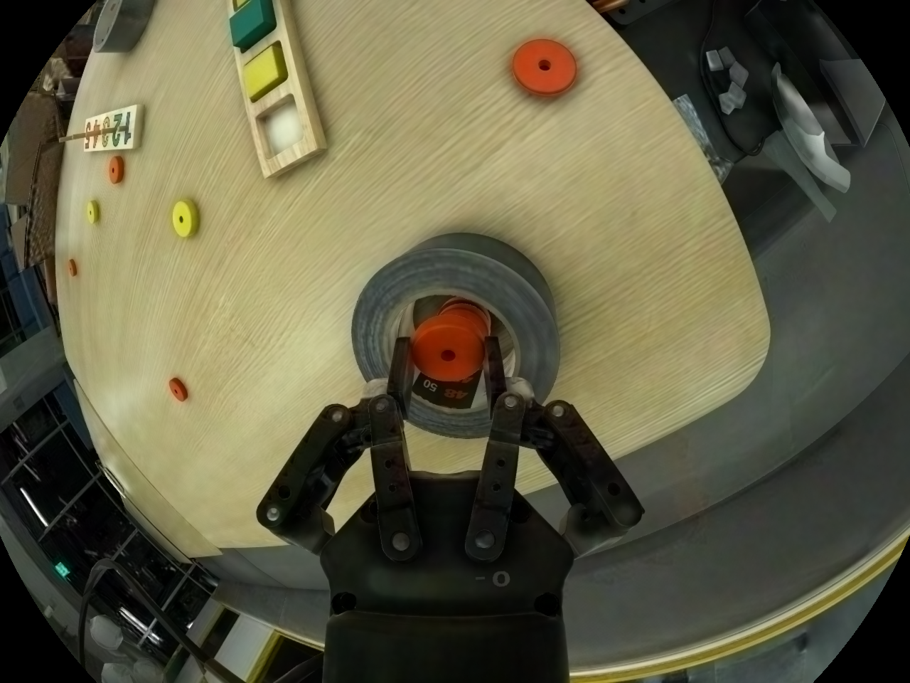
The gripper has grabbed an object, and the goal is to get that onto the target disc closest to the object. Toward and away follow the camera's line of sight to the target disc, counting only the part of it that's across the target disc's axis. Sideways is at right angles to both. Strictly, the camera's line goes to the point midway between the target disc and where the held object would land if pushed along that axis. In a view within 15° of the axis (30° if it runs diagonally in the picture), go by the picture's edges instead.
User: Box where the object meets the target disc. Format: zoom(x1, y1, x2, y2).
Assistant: zoom(360, 240, 530, 410)
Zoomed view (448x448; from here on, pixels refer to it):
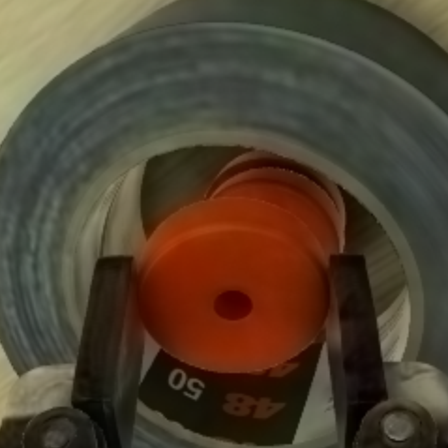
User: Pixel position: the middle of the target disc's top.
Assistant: (264, 250)
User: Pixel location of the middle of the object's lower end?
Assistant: (233, 272)
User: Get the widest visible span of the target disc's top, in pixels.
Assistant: 147 px
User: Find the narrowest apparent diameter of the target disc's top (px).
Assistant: 129 px
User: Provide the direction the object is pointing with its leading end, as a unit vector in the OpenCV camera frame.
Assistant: [-0.01, -0.60, 0.80]
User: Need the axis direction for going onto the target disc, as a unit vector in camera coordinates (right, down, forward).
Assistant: [0.22, -0.45, 0.87]
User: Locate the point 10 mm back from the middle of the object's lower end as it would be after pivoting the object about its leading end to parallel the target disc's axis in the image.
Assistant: (220, 296)
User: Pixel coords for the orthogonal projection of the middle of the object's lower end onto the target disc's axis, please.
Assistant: (223, 334)
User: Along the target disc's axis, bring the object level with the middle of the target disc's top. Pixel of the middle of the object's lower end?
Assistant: (274, 196)
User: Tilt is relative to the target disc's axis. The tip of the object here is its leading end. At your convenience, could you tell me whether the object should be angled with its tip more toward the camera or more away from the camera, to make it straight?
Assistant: Away
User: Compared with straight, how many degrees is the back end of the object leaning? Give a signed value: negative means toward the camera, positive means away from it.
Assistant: +4°
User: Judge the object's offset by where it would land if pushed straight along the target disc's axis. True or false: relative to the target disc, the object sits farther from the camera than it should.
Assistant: False
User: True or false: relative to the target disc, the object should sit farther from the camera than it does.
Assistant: True
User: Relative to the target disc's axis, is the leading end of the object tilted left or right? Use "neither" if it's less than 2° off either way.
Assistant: Left
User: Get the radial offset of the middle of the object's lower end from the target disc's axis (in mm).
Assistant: 15 mm
